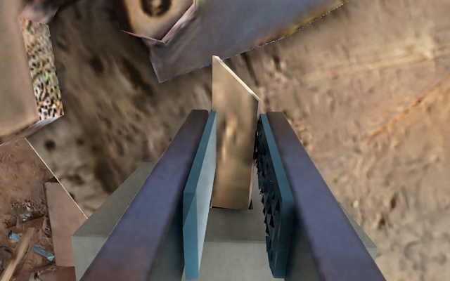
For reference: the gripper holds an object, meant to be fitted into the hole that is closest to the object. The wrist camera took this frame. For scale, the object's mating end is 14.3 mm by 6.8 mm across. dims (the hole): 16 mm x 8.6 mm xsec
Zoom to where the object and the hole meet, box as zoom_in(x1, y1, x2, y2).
zoom_in(120, 30, 350, 260)
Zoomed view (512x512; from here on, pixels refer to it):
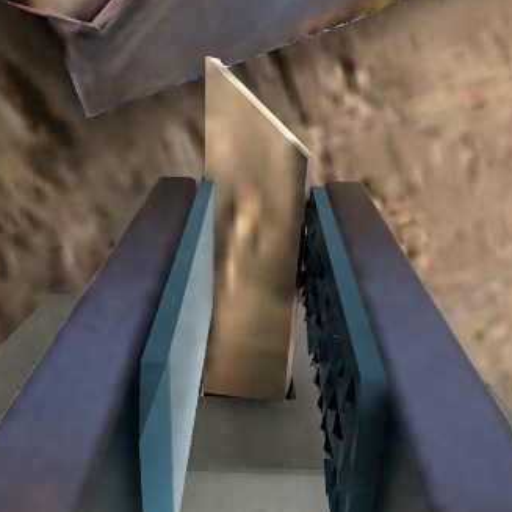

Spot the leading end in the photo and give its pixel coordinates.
(247, 388)

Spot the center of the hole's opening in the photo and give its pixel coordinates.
(248, 386)

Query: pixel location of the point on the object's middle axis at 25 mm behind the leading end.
(254, 244)

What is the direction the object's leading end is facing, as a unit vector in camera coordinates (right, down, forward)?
[-0.04, 0.97, 0.24]

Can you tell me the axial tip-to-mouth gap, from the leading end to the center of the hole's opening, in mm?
1.3

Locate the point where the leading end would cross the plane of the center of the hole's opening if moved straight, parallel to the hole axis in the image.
(246, 395)

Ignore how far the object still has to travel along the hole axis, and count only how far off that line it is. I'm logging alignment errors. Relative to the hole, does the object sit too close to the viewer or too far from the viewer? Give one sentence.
It sits too close to the viewer.

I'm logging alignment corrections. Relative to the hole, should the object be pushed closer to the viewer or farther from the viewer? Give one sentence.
It should be pushed farther from the viewer.

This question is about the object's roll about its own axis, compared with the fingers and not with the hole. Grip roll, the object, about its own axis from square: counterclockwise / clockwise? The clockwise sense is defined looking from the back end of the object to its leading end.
Clockwise

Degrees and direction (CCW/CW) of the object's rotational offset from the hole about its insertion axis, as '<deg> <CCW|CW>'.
12.7 CW

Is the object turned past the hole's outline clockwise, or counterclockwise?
clockwise

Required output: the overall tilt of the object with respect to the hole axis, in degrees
0.4
